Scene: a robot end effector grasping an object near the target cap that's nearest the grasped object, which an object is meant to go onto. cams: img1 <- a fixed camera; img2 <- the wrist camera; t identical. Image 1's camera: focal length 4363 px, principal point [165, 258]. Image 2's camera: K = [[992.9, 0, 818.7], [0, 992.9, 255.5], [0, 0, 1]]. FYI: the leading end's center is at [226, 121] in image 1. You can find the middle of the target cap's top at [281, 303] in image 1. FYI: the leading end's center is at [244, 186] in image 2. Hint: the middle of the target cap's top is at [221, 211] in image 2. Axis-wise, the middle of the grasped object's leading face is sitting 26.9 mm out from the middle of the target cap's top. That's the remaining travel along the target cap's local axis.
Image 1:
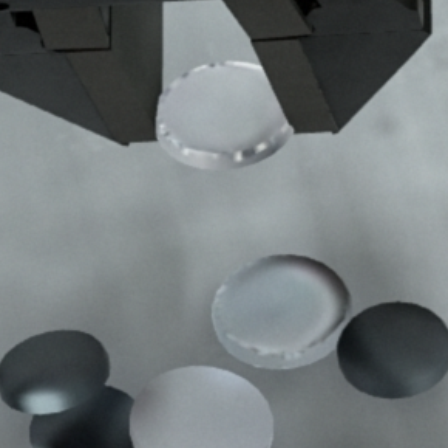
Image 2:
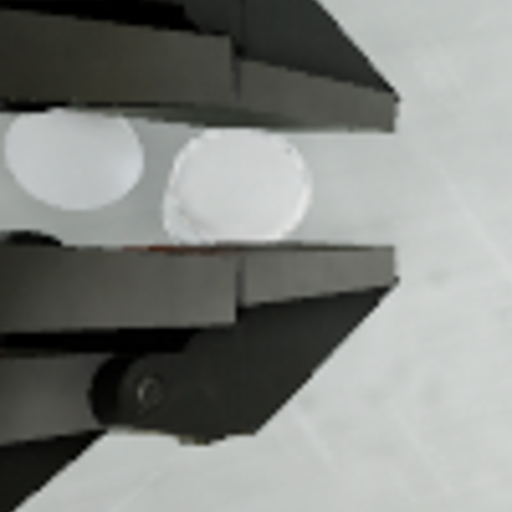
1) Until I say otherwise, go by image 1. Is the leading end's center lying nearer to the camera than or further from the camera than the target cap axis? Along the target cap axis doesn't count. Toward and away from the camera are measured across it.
Further
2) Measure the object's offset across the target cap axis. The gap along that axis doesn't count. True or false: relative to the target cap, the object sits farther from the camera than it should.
True
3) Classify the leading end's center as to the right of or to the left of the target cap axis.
Left
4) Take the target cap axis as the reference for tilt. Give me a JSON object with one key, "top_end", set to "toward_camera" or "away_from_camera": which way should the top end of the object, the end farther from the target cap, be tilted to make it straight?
{"top_end": "toward_camera"}
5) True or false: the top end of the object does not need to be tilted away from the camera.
True
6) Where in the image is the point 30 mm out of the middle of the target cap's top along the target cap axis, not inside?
[263, 152]
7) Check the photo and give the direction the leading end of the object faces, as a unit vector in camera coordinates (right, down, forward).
[0.11, 0.72, 0.69]
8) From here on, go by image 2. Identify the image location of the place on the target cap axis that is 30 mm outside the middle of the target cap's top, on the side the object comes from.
[176, 224]
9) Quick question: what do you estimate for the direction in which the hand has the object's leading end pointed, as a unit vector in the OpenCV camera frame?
[-0.40, -0.09, 0.91]
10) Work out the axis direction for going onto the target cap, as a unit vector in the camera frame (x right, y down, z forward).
[-0.33, -0.11, 0.94]
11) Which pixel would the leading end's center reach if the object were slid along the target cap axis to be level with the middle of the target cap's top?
[275, 180]
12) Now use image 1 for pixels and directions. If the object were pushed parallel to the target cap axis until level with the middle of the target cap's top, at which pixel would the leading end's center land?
[243, 256]
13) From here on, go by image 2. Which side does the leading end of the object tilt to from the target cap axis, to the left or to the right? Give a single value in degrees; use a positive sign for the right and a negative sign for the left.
-4
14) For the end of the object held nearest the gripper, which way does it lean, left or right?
right
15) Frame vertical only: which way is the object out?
Toward the top
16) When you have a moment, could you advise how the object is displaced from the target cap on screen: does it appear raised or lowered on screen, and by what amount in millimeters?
Raised, 5 mm
